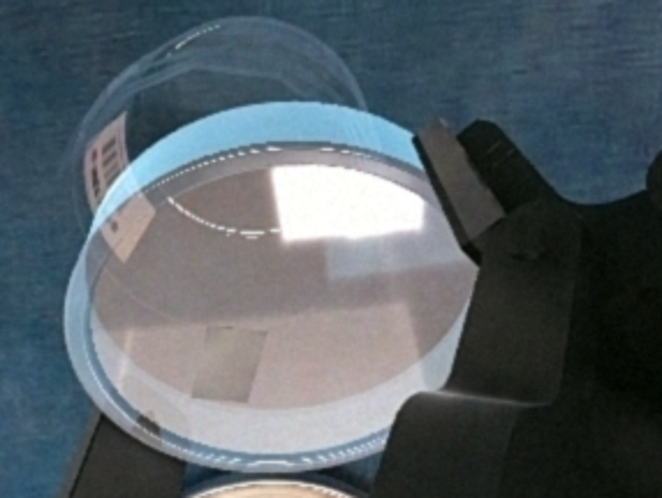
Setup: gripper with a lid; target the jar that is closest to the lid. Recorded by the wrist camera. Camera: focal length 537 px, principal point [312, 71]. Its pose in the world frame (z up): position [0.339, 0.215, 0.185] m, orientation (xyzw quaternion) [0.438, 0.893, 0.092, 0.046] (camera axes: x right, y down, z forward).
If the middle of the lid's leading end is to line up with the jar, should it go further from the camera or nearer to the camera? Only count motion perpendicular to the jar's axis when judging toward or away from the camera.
nearer
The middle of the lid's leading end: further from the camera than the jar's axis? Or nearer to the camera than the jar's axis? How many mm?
2.2 mm further
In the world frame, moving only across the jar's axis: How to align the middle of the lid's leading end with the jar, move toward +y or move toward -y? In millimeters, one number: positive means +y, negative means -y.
-16.9
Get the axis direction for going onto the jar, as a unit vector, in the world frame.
[0.00, 0.00, -1.00]
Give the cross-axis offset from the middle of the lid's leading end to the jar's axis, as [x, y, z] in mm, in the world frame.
[5.7, -16.9, 0.0]
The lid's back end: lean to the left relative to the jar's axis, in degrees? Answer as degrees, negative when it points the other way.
-7
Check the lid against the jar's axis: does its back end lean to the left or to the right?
right
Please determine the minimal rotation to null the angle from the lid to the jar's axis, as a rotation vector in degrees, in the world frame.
[11, -6, 0]
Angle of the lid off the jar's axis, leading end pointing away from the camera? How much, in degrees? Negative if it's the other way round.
-10
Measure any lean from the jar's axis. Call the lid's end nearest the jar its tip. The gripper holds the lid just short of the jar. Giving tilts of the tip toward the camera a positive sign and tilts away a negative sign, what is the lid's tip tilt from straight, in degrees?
+10°
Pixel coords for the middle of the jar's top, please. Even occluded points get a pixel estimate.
[220, 219]
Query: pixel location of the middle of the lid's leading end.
[288, 277]
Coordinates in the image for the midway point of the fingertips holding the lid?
[292, 276]
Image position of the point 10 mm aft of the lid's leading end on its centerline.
[290, 314]
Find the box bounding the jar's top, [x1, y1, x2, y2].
[63, 65, 377, 355]
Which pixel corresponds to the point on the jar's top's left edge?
[62, 188]
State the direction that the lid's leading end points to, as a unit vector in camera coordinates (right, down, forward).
[-0.08, -0.39, 0.92]
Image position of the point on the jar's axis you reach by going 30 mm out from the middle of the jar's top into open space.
[193, 296]
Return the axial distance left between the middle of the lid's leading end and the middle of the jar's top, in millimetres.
14.7
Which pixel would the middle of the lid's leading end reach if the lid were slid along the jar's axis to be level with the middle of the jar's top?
[291, 241]
